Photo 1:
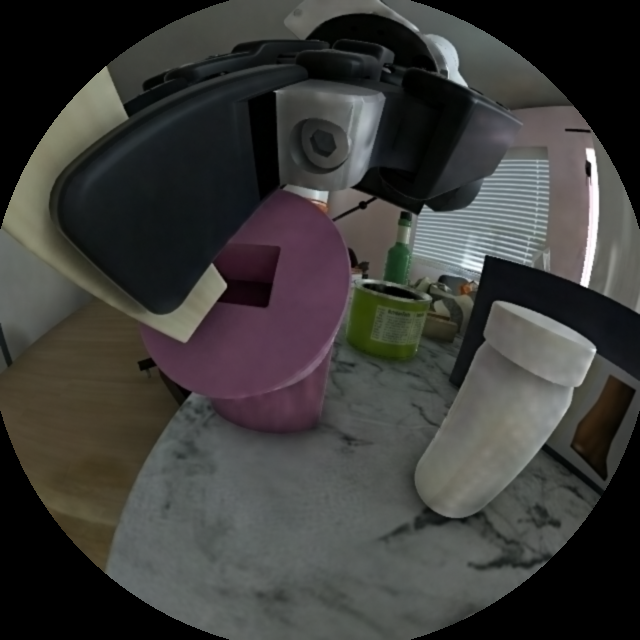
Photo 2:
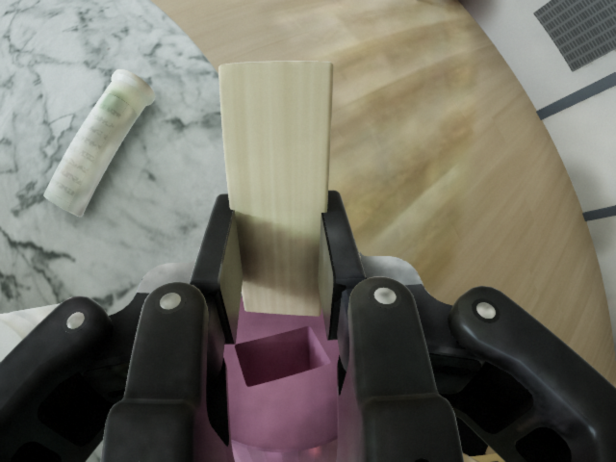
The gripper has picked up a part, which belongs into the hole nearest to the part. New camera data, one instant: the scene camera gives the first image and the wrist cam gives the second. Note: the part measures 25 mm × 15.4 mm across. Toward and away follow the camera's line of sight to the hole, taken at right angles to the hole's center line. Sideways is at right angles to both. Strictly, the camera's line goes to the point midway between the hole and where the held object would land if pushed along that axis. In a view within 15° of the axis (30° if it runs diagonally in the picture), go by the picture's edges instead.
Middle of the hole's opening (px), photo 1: (227, 271)
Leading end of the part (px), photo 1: (173, 287)
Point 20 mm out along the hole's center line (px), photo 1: (198, 231)
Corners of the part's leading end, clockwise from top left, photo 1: (167, 244), (229, 286), (186, 345), (131, 289)
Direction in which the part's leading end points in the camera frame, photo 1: [-0.04, 0.31, 0.95]
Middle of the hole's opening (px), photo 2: (281, 354)
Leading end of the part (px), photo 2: (284, 298)
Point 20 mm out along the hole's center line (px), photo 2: (277, 312)
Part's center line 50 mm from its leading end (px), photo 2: (280, 155)
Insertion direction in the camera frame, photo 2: [-0.01, 0.88, 0.47]
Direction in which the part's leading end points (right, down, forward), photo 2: [-0.02, 0.85, 0.53]
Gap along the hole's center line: 14.3 mm
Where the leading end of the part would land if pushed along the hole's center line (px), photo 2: (286, 327)
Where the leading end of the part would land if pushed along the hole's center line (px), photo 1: (200, 306)

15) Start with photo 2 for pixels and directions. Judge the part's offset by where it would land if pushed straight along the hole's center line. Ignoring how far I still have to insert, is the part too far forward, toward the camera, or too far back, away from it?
It's too far back.

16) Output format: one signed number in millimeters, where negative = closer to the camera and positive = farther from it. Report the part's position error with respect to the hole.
12.7

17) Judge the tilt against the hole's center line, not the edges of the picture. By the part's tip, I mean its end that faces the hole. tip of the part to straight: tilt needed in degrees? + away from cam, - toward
-4°

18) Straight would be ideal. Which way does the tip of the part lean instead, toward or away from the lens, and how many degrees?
Away from the lens, 4°

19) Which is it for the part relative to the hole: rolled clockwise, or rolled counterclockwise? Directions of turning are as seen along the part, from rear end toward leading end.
Clockwise

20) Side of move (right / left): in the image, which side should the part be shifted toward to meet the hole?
Left

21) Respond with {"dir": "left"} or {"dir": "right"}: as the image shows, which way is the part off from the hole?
{"dir": "right"}
